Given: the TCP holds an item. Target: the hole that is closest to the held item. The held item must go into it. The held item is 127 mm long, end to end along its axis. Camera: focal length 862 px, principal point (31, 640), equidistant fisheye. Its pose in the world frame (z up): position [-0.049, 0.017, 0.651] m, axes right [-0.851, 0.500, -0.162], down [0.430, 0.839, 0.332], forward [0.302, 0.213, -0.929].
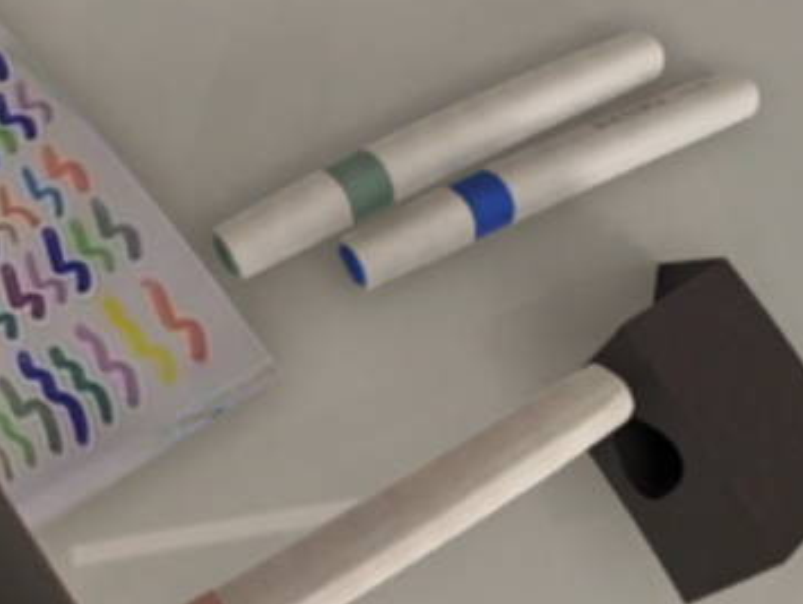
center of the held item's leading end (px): (613, 392)
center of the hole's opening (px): (646, 458)
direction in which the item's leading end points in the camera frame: [0.85, -0.50, -0.16]
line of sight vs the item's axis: 58°
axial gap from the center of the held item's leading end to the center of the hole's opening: 10.9 mm
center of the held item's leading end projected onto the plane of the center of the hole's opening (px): (644, 370)
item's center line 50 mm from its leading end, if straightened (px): (428, 519)

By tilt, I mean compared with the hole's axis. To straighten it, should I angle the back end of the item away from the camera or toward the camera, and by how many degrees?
Toward the camera, 11 degrees

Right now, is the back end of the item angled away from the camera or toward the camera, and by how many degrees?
Away from the camera, 11 degrees

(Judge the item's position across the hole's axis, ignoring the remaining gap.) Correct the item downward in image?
Yes

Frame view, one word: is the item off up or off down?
up

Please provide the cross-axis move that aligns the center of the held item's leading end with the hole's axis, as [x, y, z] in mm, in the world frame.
[2.7, 18.7, -7.5]

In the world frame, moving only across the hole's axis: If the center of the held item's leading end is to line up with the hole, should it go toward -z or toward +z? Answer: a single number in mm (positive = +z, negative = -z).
-7.5

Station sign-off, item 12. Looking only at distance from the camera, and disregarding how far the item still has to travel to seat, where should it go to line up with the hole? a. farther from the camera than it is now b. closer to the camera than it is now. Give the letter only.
a

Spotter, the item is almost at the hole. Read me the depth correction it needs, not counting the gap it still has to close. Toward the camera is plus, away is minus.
-14.6 mm

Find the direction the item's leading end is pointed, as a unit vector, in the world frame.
[-0.99, -0.03, -0.16]

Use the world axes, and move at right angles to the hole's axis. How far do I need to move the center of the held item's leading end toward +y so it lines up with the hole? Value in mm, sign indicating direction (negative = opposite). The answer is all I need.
18.7
